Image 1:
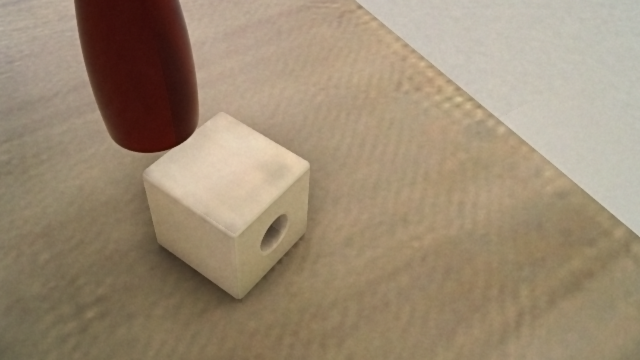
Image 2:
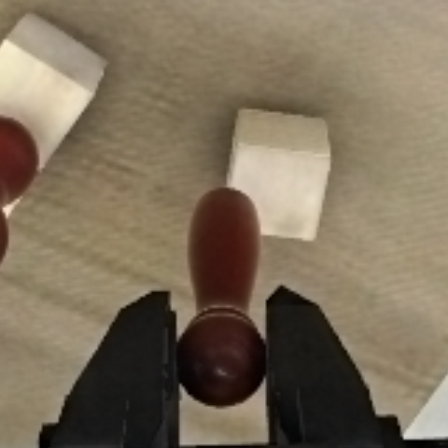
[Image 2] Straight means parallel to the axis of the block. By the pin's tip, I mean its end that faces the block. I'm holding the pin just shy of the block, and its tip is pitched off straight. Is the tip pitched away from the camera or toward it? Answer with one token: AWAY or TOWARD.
AWAY

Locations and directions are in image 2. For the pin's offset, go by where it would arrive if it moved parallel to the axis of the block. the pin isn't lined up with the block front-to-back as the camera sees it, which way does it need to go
back, away from the camera

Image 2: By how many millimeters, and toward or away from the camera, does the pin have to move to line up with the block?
7 mm away from the camera.

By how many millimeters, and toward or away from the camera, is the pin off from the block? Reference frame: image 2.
7 mm toward the camera.

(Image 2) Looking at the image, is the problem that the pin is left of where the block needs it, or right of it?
It's left of it.

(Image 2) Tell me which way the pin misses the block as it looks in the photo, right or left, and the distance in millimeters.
Left, 15 millimeters
